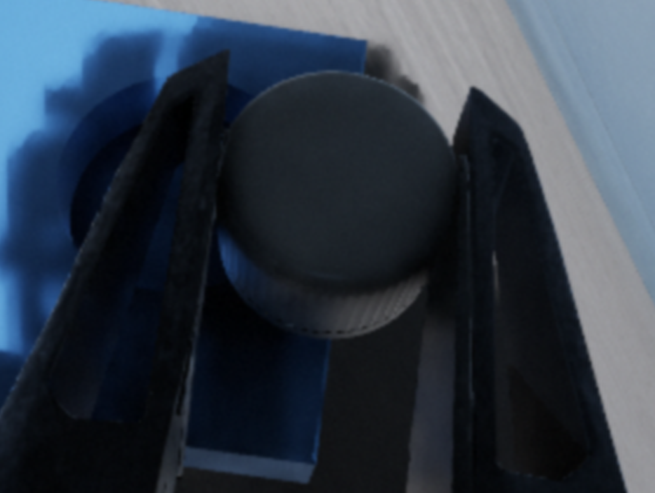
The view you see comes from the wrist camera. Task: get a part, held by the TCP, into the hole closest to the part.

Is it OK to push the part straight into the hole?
No. Move the part 21 mm to the left and 9 mm further from the camera. Then slide it straight in.

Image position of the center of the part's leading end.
(327, 231)

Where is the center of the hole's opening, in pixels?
(179, 176)

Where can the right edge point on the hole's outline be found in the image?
(298, 178)

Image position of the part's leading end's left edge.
(219, 230)

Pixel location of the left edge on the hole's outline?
(56, 174)

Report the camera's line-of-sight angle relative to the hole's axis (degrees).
27 deg

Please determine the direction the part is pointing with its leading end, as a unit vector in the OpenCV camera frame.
[-0.08, 0.48, 0.88]

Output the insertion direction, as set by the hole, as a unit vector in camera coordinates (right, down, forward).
[-0.09, 0.49, 0.87]

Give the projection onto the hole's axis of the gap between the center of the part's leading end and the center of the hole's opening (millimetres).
2 mm

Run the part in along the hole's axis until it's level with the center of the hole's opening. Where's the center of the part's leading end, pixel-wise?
(326, 238)

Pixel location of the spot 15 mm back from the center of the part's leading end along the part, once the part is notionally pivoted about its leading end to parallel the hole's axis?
(338, 184)

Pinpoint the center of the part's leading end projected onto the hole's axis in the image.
(178, 169)
